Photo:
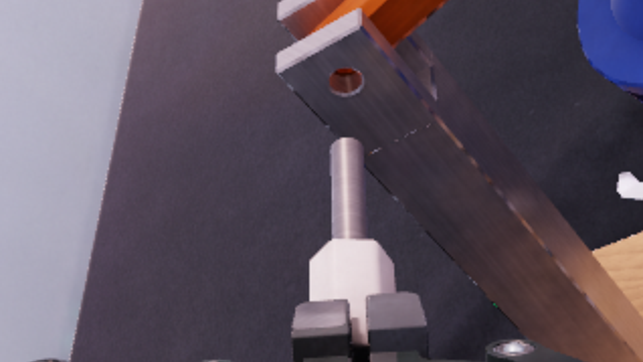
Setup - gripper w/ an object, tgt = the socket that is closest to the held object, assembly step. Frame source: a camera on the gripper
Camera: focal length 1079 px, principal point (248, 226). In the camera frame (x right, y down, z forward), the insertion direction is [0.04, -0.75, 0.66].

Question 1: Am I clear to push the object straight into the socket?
Yes. It's lined up and straight, so push it straight in.
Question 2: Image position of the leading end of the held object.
(346, 145)
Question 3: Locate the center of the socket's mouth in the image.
(345, 81)
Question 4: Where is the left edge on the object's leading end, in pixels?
(330, 146)
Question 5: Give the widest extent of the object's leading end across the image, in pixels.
32 px
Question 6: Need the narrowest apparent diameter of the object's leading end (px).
23 px
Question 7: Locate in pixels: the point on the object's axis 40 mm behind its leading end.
(353, 318)
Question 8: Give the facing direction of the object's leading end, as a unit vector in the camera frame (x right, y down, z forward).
[0.04, -0.74, 0.67]
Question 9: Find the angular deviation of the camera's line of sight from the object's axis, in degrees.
44 deg
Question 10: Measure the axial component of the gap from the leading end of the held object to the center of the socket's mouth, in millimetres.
18 mm
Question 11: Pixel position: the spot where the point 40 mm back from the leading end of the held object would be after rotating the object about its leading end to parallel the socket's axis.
(351, 320)
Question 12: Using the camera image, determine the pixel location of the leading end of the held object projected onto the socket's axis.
(347, 146)
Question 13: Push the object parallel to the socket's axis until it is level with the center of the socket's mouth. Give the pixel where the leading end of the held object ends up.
(345, 80)
